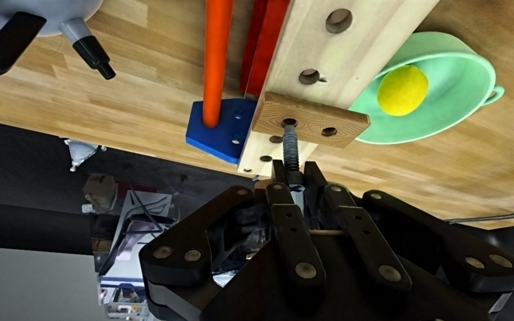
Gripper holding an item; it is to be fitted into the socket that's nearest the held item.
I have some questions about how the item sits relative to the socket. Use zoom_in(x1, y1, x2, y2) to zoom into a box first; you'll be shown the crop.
zoom_in(240, 90, 340, 190)
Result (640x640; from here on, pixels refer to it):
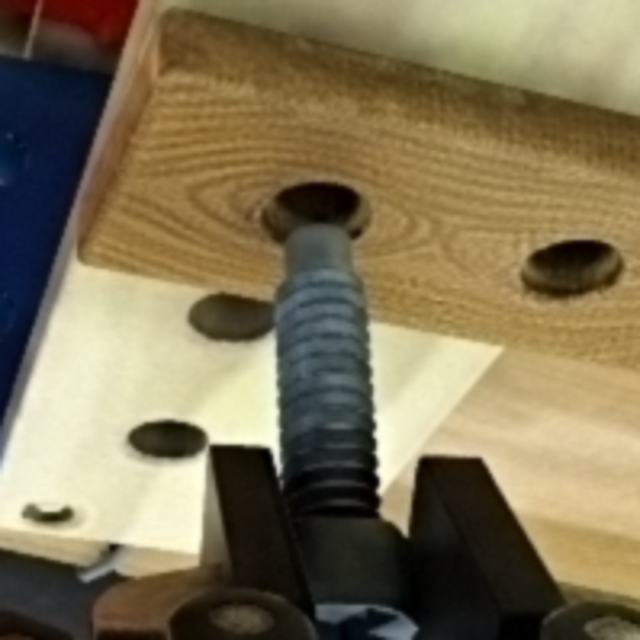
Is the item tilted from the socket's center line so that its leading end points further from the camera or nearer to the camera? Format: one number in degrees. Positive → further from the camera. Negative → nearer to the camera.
0
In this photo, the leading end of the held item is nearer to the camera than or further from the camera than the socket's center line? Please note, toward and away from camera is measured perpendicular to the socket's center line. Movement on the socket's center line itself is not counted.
nearer
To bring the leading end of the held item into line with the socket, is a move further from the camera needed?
yes
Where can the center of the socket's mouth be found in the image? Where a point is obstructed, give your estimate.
[315, 217]
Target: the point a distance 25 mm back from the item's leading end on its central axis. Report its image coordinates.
[326, 416]
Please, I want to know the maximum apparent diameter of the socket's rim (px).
105 px
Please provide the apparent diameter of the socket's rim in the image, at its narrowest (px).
63 px
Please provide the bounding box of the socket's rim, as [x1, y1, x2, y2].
[263, 184, 368, 248]
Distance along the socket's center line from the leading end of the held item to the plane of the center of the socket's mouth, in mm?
5.5 mm
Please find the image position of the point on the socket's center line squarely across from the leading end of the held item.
[316, 252]
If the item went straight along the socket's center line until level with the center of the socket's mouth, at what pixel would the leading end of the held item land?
[316, 206]
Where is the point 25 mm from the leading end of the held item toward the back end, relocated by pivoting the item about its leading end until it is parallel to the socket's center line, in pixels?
[322, 416]
